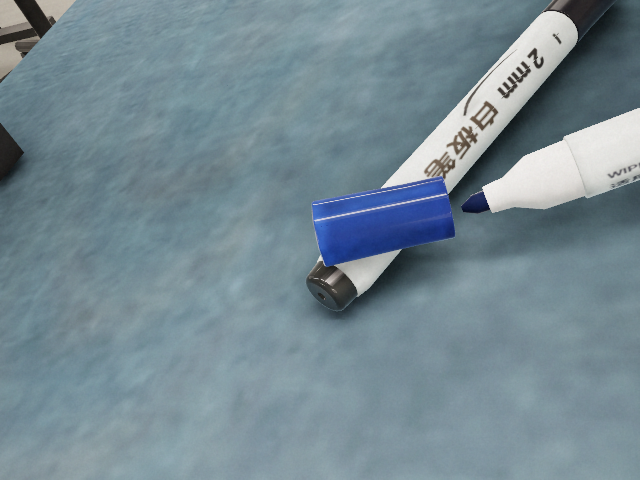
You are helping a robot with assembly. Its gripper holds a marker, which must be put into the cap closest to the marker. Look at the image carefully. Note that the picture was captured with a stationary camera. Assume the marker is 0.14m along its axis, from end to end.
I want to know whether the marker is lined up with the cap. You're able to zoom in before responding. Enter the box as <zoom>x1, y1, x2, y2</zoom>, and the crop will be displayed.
<zoom>420, 100, 630, 310</zoom>
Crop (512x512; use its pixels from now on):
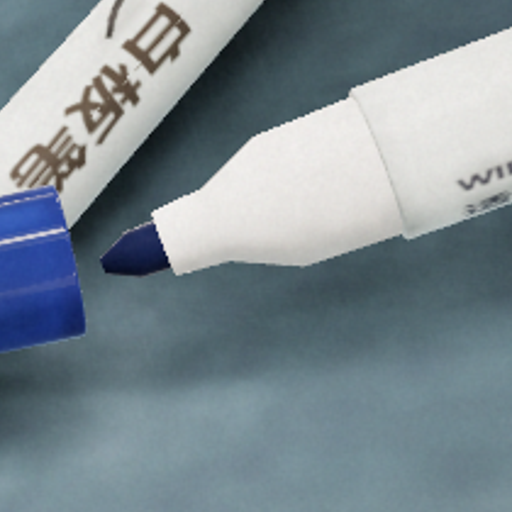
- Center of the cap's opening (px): (69, 260)
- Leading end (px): (103, 266)
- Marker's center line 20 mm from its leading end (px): (311, 189)
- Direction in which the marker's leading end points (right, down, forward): [-0.90, 0.34, 0.27]
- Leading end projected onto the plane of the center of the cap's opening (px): (71, 272)
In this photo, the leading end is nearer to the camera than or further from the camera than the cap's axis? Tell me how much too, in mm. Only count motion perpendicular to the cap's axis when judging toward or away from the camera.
Hard to tell from this view: somewhere between 10 mm nearer and 5 mm further. I'd look again from closer, or from another side.
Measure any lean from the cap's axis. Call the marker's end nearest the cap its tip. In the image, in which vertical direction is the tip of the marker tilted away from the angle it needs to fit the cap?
Down
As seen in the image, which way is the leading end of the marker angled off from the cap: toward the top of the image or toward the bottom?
bottom
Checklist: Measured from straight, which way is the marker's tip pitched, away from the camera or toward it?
The tip is pitched 9° away from the camera.
